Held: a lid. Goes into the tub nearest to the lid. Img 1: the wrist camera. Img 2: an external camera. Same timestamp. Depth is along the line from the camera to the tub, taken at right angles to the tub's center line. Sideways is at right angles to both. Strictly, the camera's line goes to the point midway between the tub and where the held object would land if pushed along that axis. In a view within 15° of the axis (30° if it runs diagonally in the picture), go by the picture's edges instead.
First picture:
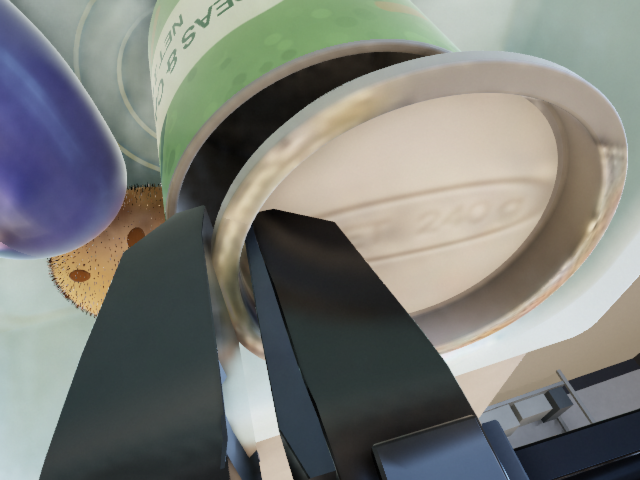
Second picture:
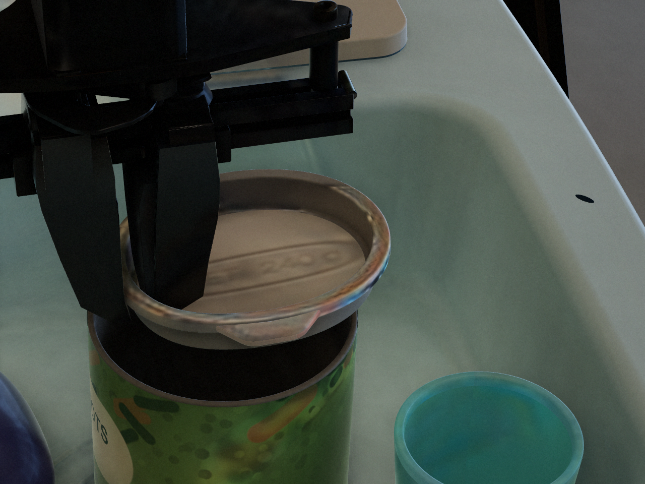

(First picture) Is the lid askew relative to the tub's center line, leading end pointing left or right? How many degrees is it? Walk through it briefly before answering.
Leading end at (400, 222)
10 mm back along its center line: (422, 264)
If it were straight, that would be at (426, 267)
The difference has a component of 2.5 px left
At about 6.52 px/mm, that's 2.5 / 6.52 = 0.4 mm
Its rear end leans asin(0.4 / 10) = 2° that way, so its leading end points right
=> Right, 2°
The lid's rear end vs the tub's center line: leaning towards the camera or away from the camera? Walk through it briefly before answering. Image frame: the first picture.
If it were straight, the lid would be seen about 55° from end-on
It's seen about 47° from end-on
Its rear end leans 55 - 47 = 8° towards the camera, so its leading end points away from the camera
=> Towards
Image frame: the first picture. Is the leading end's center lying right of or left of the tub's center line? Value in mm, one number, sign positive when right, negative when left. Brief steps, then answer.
Leading end at (400, 222), tub at (346, 209)
Gap along the axis ≈ 7.7 mm
Pushed straight in, it lands at (383, 192)
Its miss has a component of 40.6 px right
Scale that way ≈ 5.56 px/mm
Offset = 40.6 / 5.56 = 7.3 mm
=> 7.3
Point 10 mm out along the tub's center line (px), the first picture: (366, 250)
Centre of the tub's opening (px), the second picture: (223, 313)
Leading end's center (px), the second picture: (252, 278)
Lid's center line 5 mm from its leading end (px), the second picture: (250, 260)
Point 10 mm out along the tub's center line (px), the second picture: (223, 279)
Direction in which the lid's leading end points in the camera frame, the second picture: [0.06, 0.83, 0.56]
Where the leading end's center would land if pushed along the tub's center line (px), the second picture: (251, 304)
